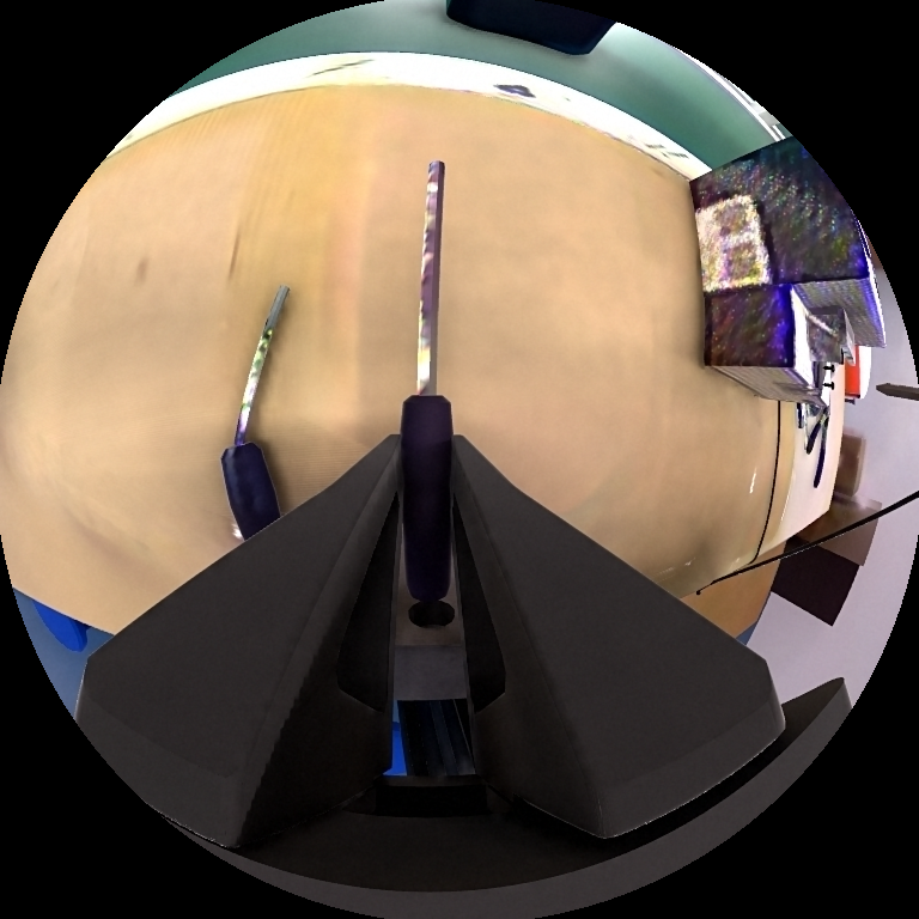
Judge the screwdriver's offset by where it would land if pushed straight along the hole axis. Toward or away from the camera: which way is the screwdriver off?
Toward the camera

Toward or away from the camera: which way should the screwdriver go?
Away from the camera

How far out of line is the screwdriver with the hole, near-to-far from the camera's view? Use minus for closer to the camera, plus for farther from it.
-4.5 mm

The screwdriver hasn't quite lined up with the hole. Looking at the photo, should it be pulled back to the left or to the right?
It should be pulled back to the right.

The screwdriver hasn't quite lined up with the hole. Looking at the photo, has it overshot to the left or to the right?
It has overshot to the left.

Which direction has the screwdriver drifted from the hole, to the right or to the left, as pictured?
It has drifted to the left.
